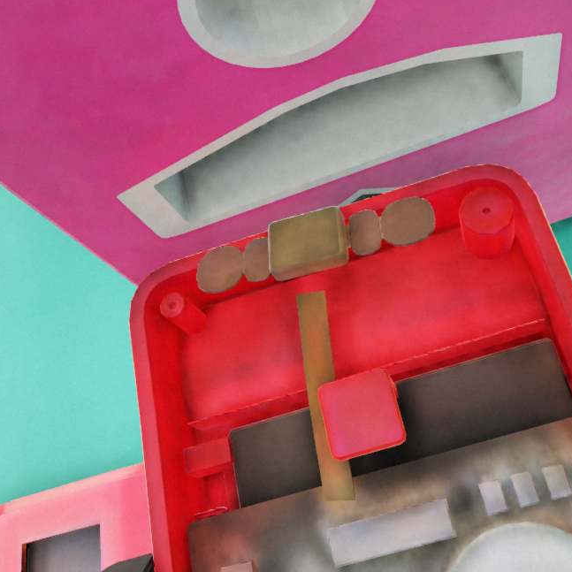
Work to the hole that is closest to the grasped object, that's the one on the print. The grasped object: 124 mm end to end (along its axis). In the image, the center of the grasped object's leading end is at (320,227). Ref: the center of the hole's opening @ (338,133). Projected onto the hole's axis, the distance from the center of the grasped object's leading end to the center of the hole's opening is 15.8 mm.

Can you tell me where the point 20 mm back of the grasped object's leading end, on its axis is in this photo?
(351,347)
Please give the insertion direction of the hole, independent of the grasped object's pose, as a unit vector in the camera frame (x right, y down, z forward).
[-0.25, -0.84, 0.47]
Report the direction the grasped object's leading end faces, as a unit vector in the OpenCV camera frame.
[-0.22, -0.86, 0.47]
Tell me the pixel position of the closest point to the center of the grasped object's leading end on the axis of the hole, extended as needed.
(365,213)
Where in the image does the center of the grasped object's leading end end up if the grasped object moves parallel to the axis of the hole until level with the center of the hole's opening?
(297,146)
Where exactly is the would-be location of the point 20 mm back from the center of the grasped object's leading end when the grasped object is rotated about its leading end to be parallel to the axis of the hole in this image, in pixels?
(355,346)
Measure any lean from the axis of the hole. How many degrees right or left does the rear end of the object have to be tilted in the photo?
2° right.
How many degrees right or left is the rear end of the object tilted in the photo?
2° left.
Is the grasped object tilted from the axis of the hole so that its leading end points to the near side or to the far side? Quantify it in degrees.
0°
